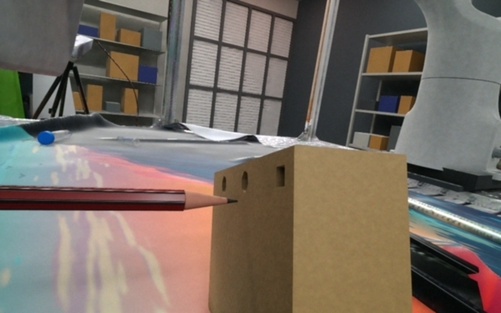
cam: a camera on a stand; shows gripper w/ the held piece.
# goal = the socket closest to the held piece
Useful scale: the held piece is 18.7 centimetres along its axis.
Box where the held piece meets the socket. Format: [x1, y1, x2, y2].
[140, 120, 270, 250]
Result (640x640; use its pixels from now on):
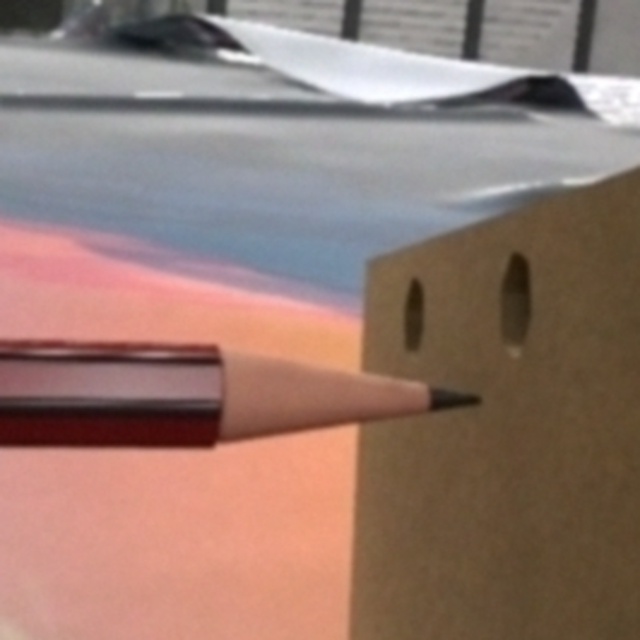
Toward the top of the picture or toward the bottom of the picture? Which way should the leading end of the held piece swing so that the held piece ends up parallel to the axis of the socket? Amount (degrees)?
1 degree down
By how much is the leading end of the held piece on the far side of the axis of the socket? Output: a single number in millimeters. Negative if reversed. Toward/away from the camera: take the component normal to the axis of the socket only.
1.8
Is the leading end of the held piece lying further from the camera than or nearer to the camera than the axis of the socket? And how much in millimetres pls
1.8 mm further
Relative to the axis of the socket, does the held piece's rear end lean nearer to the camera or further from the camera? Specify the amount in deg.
0 degrees
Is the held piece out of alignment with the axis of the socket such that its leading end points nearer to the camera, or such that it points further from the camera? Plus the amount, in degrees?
0 degrees
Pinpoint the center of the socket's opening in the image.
(515, 303)
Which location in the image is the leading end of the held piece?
(481, 400)
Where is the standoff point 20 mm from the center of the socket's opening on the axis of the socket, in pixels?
(236, 290)
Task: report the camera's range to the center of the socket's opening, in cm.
11.1 cm
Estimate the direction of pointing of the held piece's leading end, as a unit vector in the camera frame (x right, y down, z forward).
[0.95, 0.06, 0.31]
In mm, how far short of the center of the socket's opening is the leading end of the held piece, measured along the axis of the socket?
1.7 mm
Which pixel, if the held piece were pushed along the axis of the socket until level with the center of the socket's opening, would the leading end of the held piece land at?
(504, 400)
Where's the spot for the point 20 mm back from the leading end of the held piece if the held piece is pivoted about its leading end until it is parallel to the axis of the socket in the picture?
(201, 392)
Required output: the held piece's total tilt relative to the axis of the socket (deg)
1
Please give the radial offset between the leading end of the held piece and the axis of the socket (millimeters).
7.3
